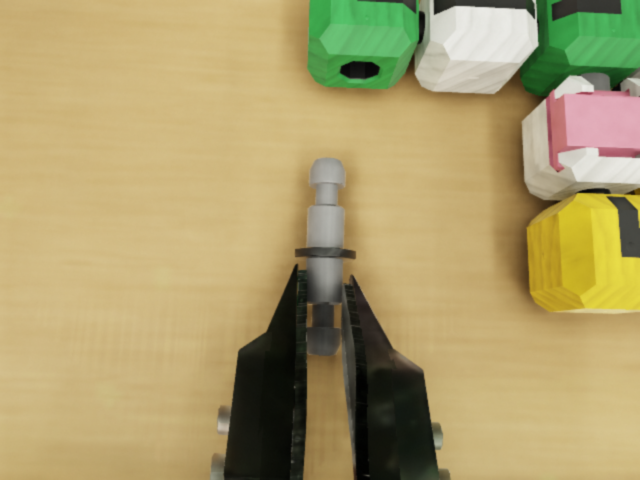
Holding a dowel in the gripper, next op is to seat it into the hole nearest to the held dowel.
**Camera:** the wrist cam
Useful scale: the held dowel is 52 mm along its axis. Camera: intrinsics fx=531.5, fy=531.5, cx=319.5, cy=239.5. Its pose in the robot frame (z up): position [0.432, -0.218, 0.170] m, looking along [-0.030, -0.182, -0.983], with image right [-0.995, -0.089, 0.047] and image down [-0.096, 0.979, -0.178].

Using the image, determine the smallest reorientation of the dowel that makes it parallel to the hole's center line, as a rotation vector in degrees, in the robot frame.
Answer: [0, 0, 0]

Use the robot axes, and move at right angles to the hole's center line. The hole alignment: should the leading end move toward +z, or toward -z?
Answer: +z

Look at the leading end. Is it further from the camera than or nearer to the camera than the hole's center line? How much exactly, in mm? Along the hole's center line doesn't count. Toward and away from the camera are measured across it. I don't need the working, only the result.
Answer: Further, 2 mm

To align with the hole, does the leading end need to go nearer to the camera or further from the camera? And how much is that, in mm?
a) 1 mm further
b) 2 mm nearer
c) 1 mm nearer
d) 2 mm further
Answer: b

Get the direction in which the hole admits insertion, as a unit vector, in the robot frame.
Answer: [0.06, -1.00, 0.03]

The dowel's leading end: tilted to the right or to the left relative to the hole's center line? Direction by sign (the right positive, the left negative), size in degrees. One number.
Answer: 0
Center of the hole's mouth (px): [359, 71]
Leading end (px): [327, 161]
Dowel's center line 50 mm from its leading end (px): [321, 346]
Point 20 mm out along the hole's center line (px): [358, 141]
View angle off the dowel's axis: 73°
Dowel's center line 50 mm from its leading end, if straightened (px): [322, 346]
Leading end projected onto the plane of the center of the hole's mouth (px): [330, 75]
